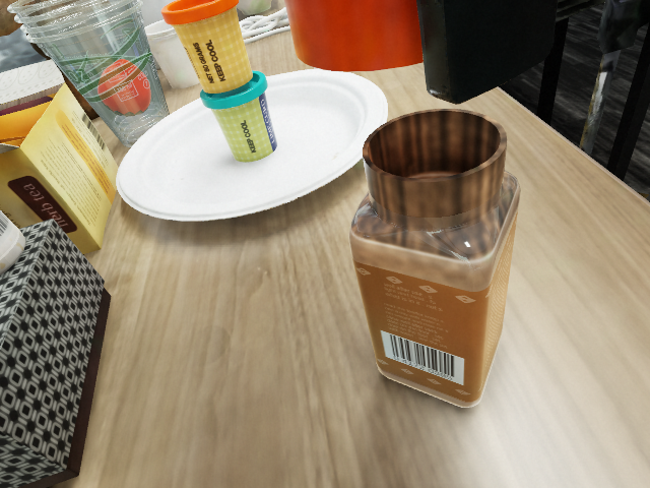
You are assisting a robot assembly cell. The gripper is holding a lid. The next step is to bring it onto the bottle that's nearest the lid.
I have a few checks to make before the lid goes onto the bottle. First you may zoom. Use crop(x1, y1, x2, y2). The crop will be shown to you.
crop(210, 0, 590, 380)
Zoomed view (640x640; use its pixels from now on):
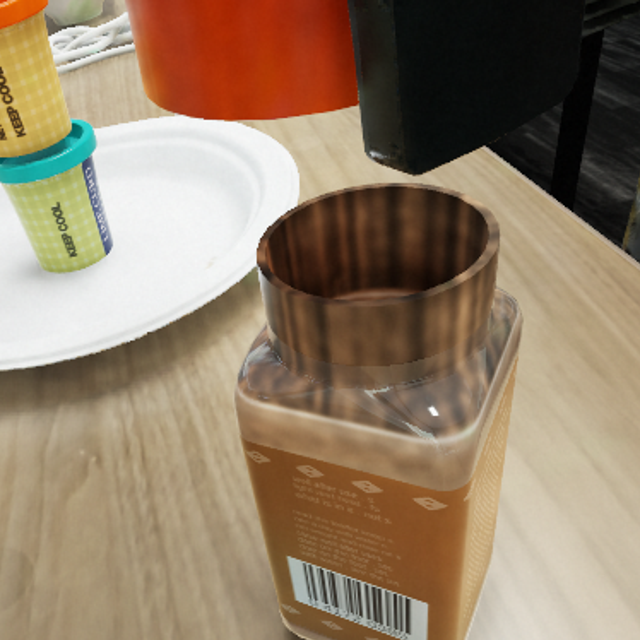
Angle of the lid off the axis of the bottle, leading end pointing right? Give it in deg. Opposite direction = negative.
0
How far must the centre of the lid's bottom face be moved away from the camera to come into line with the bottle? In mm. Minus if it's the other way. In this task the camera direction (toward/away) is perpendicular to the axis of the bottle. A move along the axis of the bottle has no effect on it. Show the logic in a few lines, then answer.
Leading end at [313, 48], bottle at [372, 237]
Gap along the axis ≈ 30.4 mm
Pushed straight on, it lands at [330, 256]
Its miss has a component of 13.8 px towards the camera
Scale that way ≈ 3.33 px/mm
Offset = 13.8 / 3.33 = 4.1 mm
So: +4.1
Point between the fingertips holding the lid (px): [335, 99]
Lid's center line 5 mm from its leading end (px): [309, 5]
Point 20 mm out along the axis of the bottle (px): [367, 110]
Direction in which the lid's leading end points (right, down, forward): [0.20, 0.72, 0.66]
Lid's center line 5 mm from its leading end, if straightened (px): [310, 5]
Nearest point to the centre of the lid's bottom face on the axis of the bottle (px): [365, 29]
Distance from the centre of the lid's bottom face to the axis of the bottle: 7.8 mm
